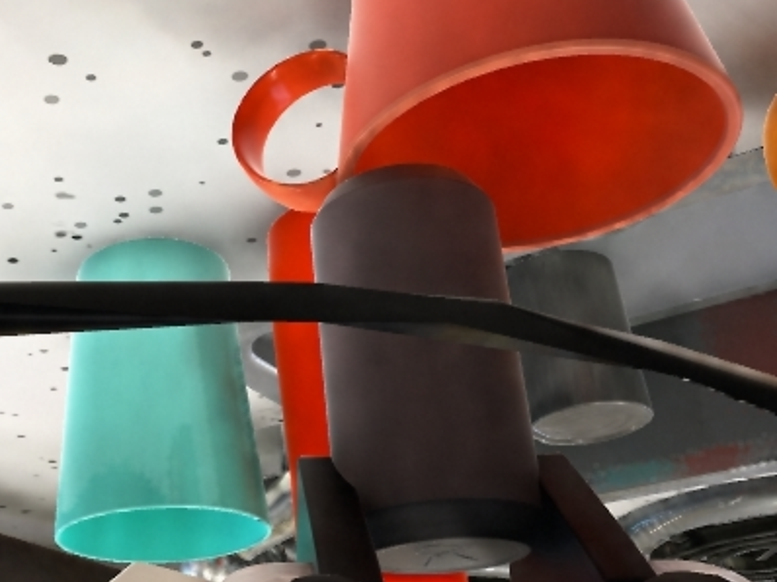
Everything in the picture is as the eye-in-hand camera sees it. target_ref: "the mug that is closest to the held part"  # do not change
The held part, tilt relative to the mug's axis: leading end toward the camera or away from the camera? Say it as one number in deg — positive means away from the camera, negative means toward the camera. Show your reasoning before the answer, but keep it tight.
Leading end at [398, 201]
50 mm back along its center line: [440, 525]
If it were straight, that would be at [445, 523]
The difference has a component of 2.4 px away from the camera
At about 2.01 px/mm, that's 2.4 / 2.01 = 1.2 mm
Its rear end leans asin(1.2 / 50) = 1° that way, so its leading end points toward the camera
=> -1
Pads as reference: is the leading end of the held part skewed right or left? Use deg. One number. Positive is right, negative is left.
-1
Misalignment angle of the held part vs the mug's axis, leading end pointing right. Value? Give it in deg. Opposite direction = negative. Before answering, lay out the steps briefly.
Leading end at [398, 201]
50 mm back along its center line: [440, 525]
If it were straight, that would be at [445, 523]
The difference has a component of 6.2 px left
At about 7.61 px/mm, that's 6.2 / 7.61 = 0.8 mm
Its rear end leans asin(0.8 / 50) = 1° that way, so its leading end points right
=> 1
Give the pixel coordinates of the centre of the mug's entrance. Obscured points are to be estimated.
[532, 164]
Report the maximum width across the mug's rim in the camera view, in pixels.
379
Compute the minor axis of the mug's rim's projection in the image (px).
183
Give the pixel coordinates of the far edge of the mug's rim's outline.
[538, 245]
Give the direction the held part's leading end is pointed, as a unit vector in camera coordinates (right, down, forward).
[-0.02, -0.90, 0.43]
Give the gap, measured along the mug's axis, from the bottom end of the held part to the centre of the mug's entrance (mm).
2.8
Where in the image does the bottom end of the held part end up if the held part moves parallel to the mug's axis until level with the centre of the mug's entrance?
[396, 185]
